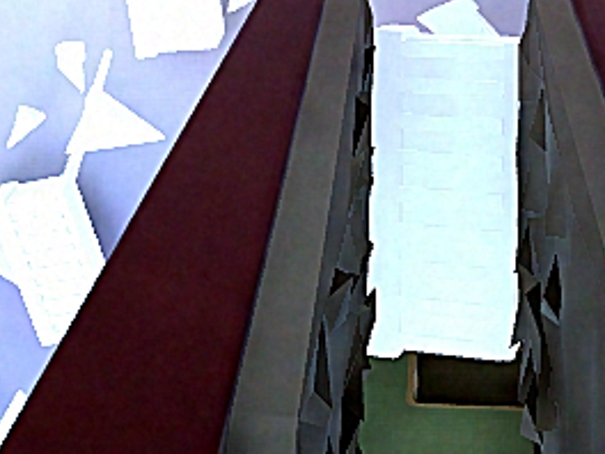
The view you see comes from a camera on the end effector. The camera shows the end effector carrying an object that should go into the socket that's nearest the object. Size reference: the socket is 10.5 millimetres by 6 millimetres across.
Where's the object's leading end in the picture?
(443, 351)

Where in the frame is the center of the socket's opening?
(486, 377)

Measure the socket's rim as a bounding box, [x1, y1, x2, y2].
[413, 347, 562, 408]

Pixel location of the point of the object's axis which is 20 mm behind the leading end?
(447, 36)

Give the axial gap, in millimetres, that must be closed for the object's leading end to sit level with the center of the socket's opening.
9 mm

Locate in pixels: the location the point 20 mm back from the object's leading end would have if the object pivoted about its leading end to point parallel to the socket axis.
(440, 61)

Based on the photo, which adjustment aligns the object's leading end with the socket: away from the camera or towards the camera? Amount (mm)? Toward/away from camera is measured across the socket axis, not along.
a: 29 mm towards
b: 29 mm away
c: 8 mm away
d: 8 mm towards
c

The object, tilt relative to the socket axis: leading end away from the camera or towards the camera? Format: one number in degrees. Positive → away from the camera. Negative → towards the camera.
-18.6

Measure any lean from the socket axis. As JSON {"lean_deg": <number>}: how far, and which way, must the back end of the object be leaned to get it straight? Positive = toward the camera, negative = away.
{"lean_deg": 18.6}

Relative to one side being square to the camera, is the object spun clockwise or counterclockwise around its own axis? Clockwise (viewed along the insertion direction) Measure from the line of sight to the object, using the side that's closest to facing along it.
clockwise

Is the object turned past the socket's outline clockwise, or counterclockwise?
clockwise

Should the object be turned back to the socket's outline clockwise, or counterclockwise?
counterclockwise

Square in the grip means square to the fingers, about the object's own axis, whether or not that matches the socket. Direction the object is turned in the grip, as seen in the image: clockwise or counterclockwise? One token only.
clockwise

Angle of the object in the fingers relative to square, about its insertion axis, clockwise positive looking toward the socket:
+12.5°
